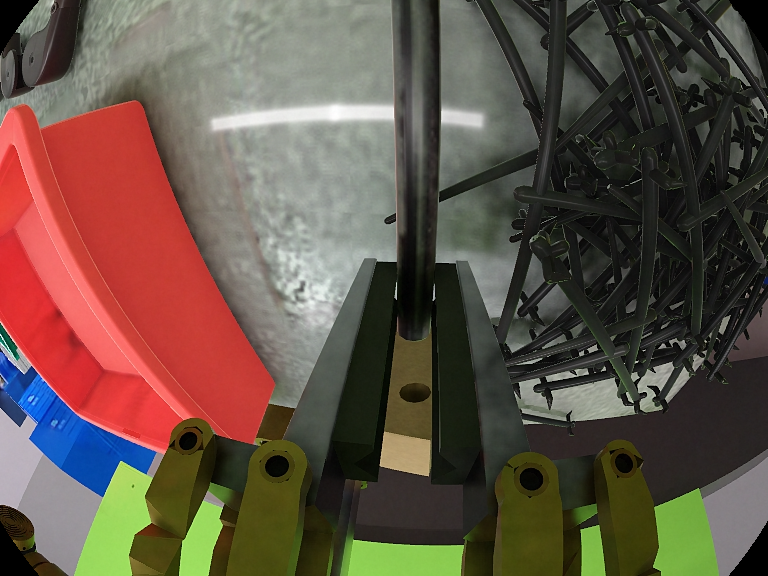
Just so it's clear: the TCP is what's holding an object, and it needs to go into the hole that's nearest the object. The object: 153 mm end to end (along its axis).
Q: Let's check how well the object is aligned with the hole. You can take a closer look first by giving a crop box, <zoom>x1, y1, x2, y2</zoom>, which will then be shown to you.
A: <zoom>320, 200, 540, 420</zoom>
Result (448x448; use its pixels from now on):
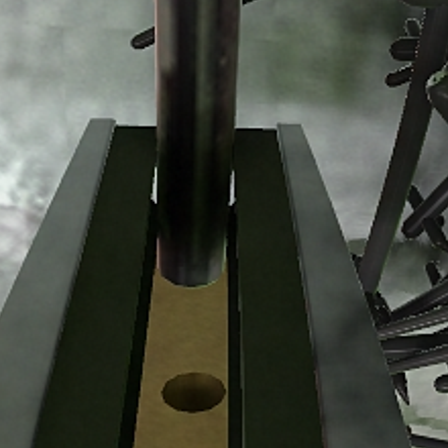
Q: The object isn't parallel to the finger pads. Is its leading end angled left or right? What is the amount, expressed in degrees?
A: 0 degrees
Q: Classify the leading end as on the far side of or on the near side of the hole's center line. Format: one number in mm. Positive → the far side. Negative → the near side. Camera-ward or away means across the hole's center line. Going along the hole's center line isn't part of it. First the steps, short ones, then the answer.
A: Leading end at (190, 273), hole at (193, 392)
Gap along the axis ≈ 34.2 mm
Pushed straight in, it lands at (195, 379)
Its miss has a component of 12.8 px to the far side
Scale that way ≈ 3.52 px/mm
Offset = 12.8 / 3.52 = 3.6 mm
Final answer: 3.6
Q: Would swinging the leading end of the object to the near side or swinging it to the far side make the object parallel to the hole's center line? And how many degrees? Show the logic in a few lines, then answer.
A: Leading end at (190, 273)
50 mm back along its center line: (198, 25)
If it were straight, that would be at (174, 26)
The difference has a component of 0.4 px to the far side
At about 2.52 px/mm, that's 0.4 / 2.52 = 0.2 mm
Its rear end leans asin(0.2 / 50) = 0° that way
Final answer: 0 degrees
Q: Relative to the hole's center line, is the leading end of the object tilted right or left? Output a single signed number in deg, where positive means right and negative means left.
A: -4
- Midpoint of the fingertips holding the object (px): (194, 181)
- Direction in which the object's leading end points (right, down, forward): [0.03, 0.81, 0.58]
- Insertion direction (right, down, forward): [0.10, 0.81, 0.58]
